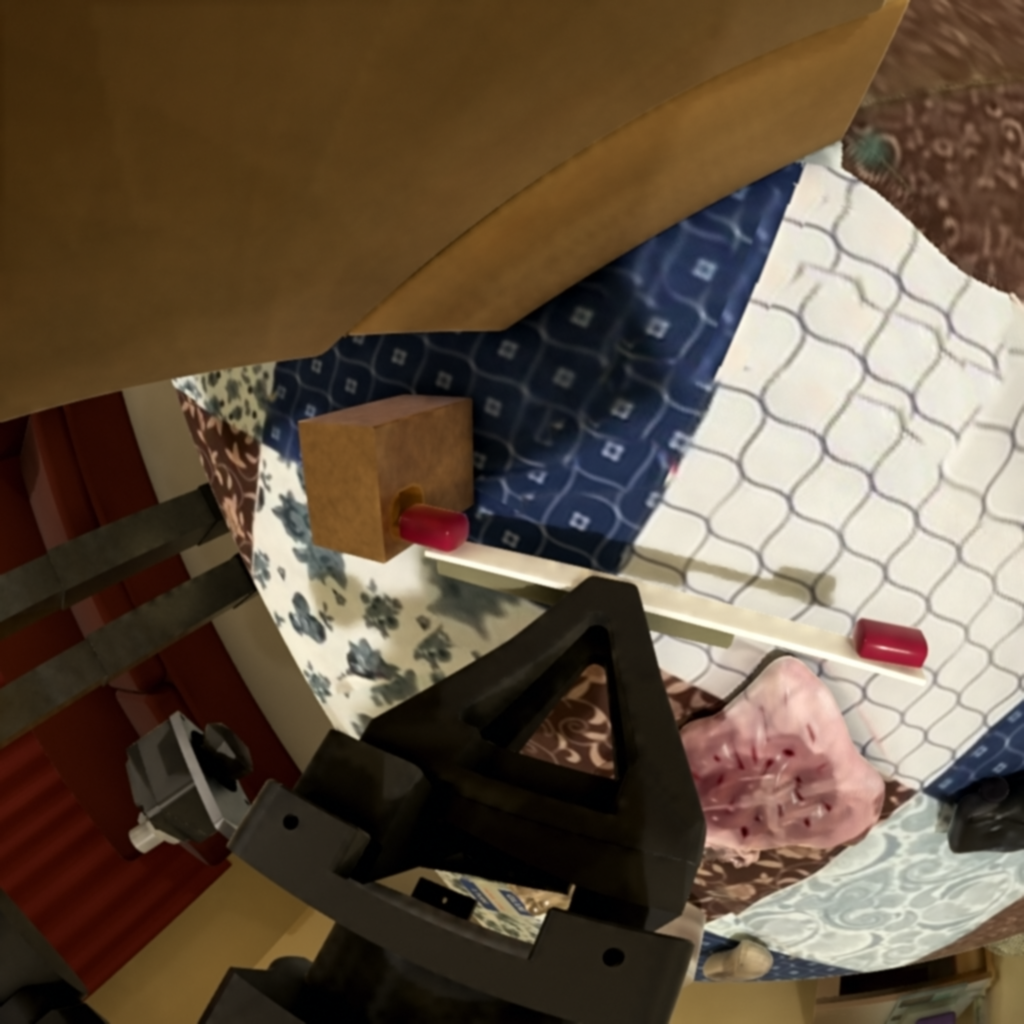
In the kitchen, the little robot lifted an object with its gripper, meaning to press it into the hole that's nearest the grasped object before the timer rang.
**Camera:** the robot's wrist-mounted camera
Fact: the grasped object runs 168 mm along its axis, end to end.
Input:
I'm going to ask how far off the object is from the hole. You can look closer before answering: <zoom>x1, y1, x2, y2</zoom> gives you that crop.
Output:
<zoom>350, 420, 560, 630</zoom>
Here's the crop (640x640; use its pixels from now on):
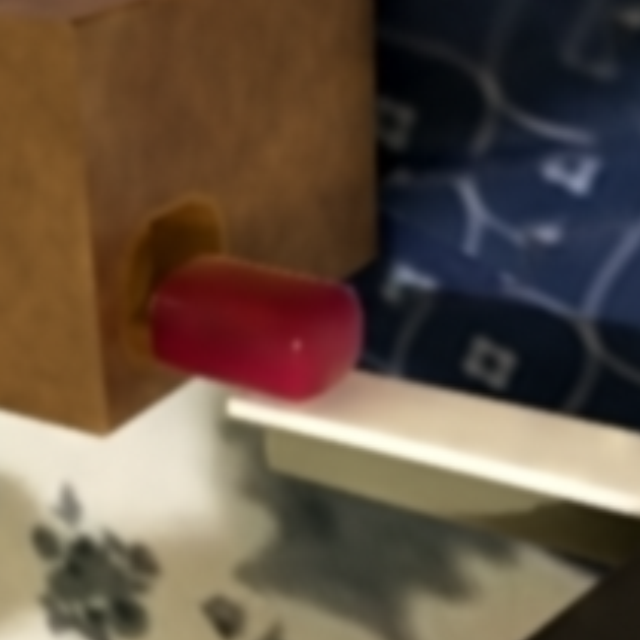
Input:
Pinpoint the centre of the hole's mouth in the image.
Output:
x=175, y=281
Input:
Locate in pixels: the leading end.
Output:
x=177, y=307
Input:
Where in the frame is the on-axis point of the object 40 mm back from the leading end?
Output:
x=512, y=395
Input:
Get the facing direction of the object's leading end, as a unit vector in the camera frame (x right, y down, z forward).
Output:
[-0.91, -0.21, 0.36]
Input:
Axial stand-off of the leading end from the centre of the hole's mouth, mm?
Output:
4.1 mm
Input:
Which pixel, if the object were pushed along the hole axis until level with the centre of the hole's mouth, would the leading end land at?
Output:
x=148, y=301
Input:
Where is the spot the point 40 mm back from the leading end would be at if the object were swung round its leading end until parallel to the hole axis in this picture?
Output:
x=514, y=372
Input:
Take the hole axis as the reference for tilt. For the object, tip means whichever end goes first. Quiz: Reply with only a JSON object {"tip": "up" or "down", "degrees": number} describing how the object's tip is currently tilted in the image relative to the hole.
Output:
{"tip": "up", "degrees": 3}
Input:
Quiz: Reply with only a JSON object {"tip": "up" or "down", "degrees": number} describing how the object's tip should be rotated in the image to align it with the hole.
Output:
{"tip": "down", "degrees": 3}
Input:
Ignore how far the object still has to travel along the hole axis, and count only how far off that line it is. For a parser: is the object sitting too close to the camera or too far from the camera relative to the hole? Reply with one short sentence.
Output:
It is too close to the camera.
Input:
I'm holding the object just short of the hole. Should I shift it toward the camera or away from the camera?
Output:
I should shift it away from the camera.
